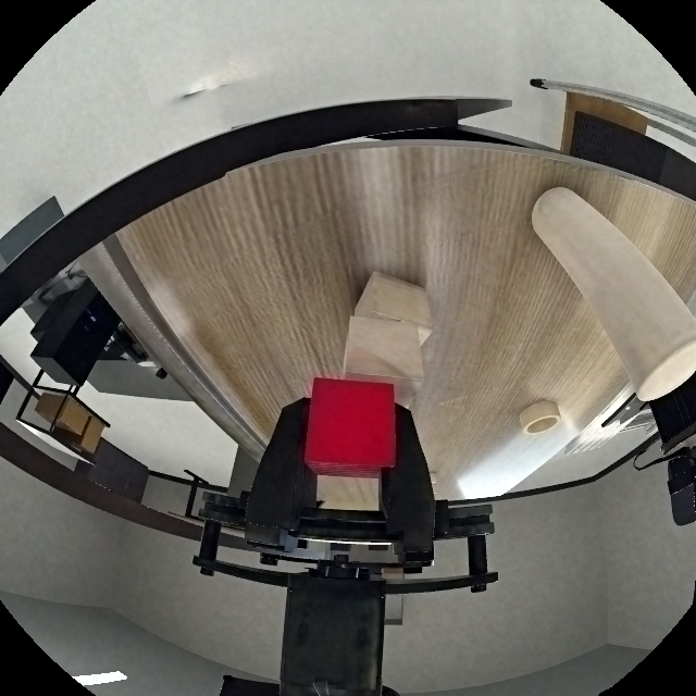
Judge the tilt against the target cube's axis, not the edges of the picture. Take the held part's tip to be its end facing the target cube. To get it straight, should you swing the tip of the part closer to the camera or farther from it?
farther
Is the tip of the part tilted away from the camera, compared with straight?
No
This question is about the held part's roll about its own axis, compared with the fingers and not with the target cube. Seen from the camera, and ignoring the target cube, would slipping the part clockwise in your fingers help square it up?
No
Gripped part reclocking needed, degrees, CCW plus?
+7°
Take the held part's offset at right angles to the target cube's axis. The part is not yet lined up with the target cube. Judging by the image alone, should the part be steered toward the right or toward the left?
Toward the right
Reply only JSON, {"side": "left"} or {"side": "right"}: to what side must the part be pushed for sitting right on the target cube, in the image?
{"side": "right"}
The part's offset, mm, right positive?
-11.0 mm
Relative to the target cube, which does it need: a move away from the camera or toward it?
away
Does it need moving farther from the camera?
Yes.
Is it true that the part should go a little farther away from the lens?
Yes
